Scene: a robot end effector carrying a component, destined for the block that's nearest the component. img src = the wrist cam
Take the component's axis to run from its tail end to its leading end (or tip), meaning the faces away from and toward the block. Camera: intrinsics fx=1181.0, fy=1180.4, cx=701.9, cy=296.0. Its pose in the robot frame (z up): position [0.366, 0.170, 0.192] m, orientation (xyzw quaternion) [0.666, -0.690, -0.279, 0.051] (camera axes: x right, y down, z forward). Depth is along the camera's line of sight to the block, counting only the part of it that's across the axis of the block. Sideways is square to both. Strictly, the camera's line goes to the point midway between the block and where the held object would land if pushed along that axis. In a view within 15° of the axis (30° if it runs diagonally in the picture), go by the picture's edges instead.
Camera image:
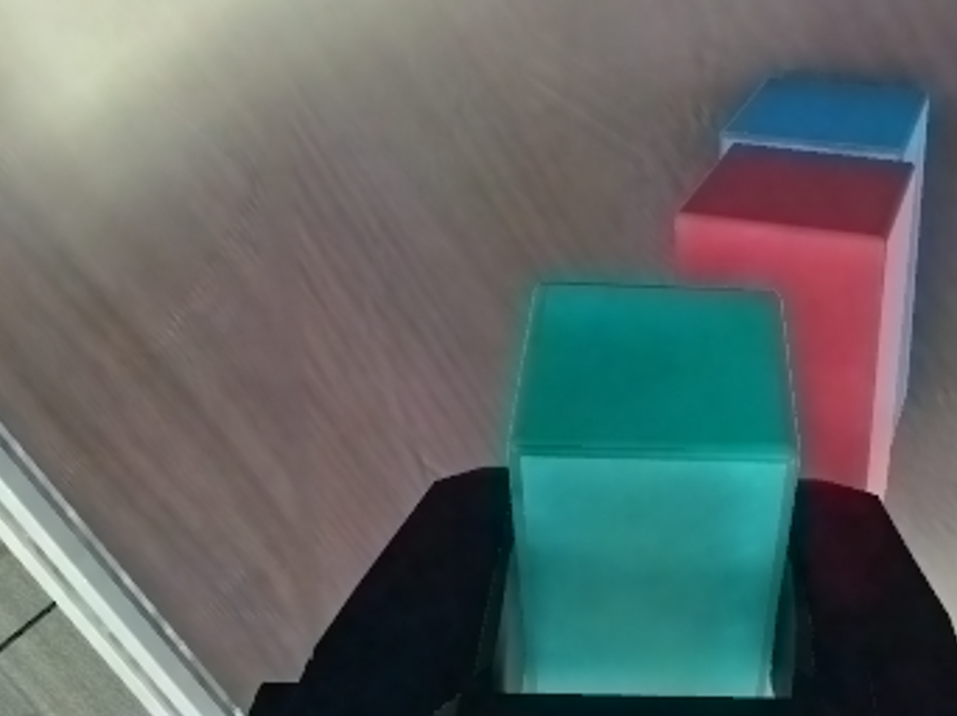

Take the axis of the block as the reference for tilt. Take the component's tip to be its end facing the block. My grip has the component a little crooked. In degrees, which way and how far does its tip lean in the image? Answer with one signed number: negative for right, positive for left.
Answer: 20.6°
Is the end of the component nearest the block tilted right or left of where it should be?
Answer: left
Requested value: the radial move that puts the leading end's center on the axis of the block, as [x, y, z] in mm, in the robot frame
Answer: [-2.0, -12.3, 0.0]
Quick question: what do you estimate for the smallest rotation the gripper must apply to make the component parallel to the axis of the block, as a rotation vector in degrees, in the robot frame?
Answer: [-17, 13, 0]
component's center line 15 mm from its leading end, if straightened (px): (613, 524)
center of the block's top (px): (771, 416)
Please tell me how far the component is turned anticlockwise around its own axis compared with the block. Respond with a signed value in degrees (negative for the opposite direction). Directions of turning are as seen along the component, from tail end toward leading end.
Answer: -3.7
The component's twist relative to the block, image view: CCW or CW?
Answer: CW
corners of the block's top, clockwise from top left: (673, 210), (891, 240), (858, 598), (674, 558)
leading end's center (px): (654, 455)
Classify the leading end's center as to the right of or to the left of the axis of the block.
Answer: left
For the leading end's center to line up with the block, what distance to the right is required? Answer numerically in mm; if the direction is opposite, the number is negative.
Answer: 11.8
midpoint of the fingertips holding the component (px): (652, 521)
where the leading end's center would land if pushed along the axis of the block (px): (687, 398)
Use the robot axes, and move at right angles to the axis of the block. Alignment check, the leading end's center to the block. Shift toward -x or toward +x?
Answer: -x
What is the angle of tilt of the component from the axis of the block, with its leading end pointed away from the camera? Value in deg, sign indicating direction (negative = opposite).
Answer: -3.3
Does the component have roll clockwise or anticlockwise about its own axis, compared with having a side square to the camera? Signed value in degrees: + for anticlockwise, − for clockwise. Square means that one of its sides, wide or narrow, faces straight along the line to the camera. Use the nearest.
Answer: 0.0
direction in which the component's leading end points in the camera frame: [-0.01, -0.63, 0.78]
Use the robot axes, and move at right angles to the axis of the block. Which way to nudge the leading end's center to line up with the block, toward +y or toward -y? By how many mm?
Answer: 12.3 mm -y
